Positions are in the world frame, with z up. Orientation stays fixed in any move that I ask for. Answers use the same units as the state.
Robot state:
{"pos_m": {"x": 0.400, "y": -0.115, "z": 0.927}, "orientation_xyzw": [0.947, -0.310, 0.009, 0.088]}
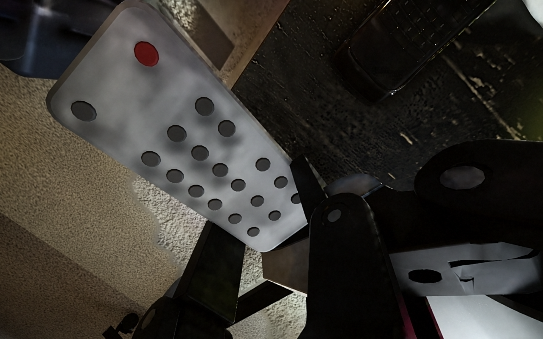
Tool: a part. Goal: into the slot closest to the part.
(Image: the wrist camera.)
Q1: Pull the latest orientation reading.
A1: [0.947, -0.310, 0.009, 0.088]
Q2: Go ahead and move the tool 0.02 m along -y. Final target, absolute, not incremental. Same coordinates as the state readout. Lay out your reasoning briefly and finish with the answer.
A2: Now at {"x": 0.400, "y": -0.115, "z": 0.927}
Move by {"x": 0.000, "y": -0.020, "z": 0.000}
x: 0.400 + 0.000 = 0.400
y: -0.115 - 0.020 = -0.135
z: 0.927 + 0.000 = 0.927
Final answer: {"x": 0.400, "y": -0.135, "z": 0.927}
